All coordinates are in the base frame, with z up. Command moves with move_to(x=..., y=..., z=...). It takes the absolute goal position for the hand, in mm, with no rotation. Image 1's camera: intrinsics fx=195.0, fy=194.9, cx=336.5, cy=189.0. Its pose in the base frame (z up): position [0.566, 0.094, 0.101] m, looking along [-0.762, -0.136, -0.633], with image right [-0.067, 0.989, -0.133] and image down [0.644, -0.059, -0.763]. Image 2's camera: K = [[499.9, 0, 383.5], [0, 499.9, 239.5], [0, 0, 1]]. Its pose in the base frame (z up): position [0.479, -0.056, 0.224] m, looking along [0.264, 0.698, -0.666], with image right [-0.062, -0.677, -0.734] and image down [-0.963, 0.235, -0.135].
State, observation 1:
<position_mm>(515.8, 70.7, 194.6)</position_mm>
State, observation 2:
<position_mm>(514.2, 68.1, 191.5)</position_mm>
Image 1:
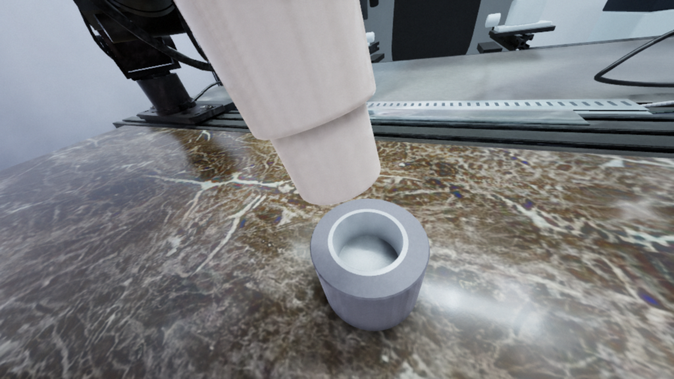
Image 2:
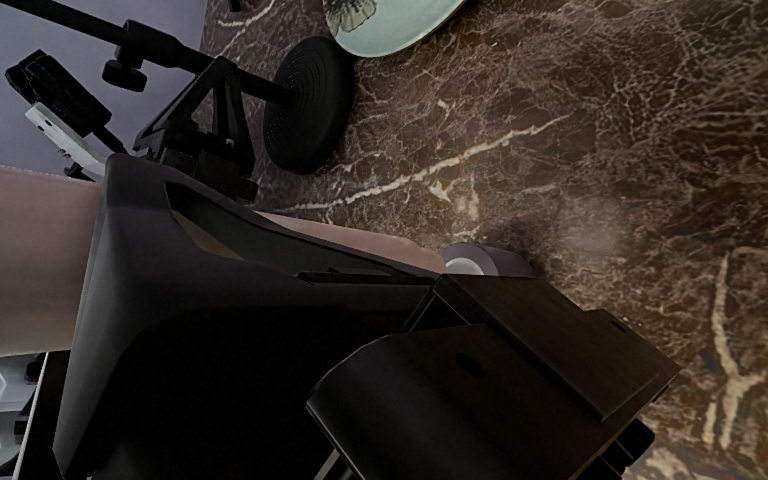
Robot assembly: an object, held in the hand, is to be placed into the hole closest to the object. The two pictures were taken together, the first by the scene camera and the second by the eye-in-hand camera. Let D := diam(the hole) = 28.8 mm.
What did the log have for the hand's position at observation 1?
(515.8, 70.7, 194.6)
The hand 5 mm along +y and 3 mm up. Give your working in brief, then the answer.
Now at (514.2, 68.1, 191.5)
Move by (0.0, 5.0, 3.0)
x: 514.2 + 0.0 = 514.2
y: 68.1 + 5.0 = 73.1
z: 191.5 + 3.0 = 194.5
Answer: move_to(x=514.2, y=73.1, z=194.5)
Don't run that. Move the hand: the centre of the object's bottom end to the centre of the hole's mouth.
move_to(x=511.6, y=75.2, z=159.0)
